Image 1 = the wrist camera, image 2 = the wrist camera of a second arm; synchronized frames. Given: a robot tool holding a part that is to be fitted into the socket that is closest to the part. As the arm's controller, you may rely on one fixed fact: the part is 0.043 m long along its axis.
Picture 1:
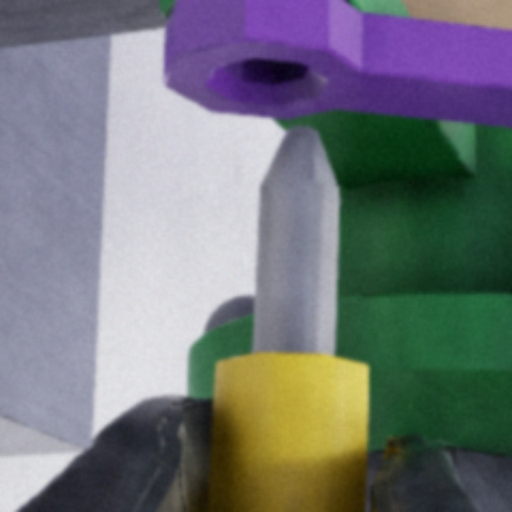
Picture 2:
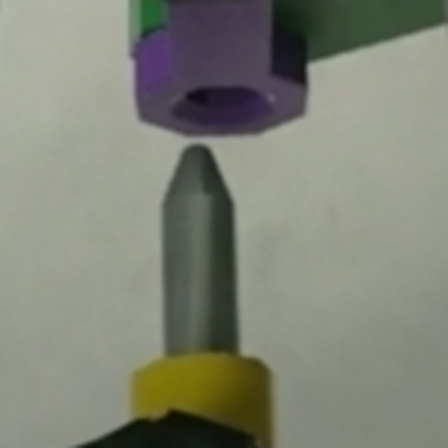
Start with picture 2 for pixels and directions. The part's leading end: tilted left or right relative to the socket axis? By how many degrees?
0°
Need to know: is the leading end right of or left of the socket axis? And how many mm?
2.7 mm left
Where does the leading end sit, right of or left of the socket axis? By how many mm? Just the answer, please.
2.7 mm left
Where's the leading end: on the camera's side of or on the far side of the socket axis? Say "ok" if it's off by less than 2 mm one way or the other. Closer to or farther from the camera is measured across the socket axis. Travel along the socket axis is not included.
camera's side
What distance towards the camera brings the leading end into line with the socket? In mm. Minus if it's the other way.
-2.8
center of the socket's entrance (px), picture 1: (266, 81)
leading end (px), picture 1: (302, 130)
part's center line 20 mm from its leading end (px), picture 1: (294, 346)
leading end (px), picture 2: (196, 146)
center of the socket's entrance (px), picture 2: (222, 105)
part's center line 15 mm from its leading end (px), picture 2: (200, 296)
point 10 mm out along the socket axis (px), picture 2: (225, 199)
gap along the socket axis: 5.4 mm
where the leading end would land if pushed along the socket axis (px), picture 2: (195, 96)
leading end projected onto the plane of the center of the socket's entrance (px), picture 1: (303, 74)
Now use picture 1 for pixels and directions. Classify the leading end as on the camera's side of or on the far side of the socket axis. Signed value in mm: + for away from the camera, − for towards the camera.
-2.1
